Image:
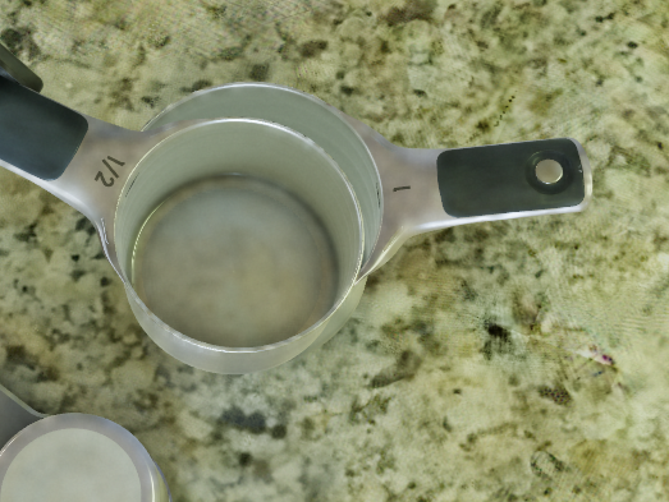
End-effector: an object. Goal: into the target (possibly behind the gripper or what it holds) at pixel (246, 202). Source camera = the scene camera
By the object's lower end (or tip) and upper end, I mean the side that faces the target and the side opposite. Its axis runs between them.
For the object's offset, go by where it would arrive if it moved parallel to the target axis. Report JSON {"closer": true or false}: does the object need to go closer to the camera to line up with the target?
{"closer": false}
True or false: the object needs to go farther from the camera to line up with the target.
True
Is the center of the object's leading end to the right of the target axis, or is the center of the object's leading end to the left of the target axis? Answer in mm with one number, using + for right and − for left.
-7
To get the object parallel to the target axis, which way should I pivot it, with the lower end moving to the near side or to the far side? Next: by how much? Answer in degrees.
Near side, 4°
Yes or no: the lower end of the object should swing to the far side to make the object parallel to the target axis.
No
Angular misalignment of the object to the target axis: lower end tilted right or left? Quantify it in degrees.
Left, 6°
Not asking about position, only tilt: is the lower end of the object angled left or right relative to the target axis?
Left
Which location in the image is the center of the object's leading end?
(231, 272)
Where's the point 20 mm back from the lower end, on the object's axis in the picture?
(235, 249)
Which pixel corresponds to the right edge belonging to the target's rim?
(380, 186)
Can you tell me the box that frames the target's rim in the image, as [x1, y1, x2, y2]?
[114, 85, 381, 327]
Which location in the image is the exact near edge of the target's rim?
(262, 327)
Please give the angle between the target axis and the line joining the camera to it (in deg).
25°
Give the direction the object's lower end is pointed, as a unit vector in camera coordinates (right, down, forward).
[-0.03, 0.41, 0.91]
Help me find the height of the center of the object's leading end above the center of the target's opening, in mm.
6 mm
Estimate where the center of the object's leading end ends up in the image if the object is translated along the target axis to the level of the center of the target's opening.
(233, 280)
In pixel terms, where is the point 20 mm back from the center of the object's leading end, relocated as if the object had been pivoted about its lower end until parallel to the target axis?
(228, 245)
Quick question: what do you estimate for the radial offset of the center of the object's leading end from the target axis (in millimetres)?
26 mm
